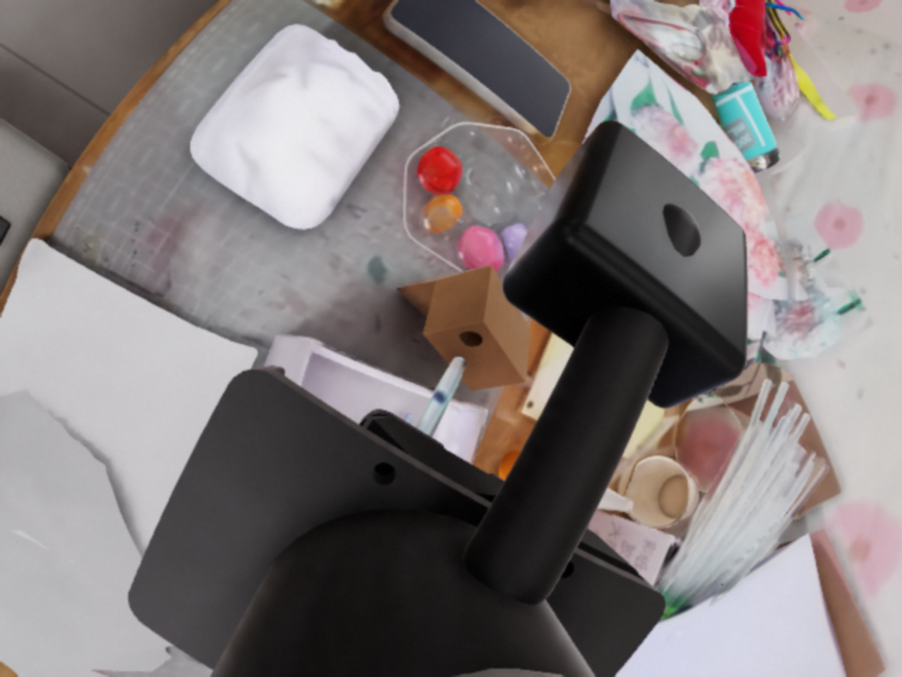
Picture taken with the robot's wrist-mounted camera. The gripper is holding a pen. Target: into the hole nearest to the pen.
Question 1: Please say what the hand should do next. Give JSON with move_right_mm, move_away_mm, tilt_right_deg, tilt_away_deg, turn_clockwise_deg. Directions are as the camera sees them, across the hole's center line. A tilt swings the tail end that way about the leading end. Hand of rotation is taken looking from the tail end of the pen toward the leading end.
{"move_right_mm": 2.7, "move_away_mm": -13.7, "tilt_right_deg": 13, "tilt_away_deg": 3, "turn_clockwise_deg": 0}
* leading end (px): (460, 359)
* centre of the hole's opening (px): (470, 339)
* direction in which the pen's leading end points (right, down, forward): [0.38, -0.69, 0.61]
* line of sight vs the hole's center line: 53°
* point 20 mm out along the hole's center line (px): (464, 375)
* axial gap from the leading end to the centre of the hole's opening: 3 mm
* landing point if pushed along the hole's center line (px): (461, 355)
